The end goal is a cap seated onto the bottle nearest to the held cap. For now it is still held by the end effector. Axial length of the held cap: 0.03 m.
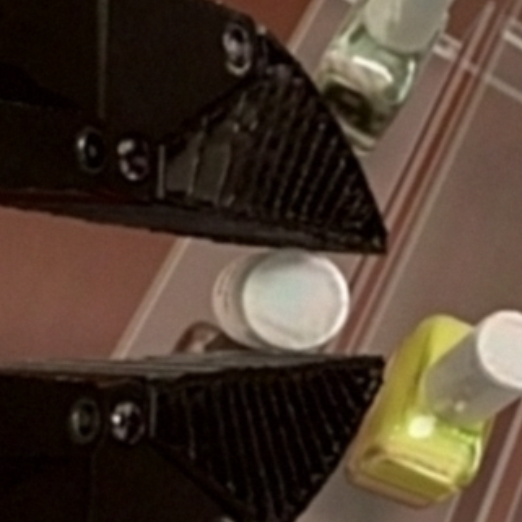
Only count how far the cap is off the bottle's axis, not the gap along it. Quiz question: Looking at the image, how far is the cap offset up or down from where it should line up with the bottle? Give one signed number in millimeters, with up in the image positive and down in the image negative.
+3.4 mm

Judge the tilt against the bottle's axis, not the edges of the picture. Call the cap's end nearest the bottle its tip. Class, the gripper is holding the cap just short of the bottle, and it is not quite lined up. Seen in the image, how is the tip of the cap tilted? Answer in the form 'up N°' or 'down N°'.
up 20°

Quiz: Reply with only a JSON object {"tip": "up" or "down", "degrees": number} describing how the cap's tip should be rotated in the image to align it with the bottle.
{"tip": "down", "degrees": 20}
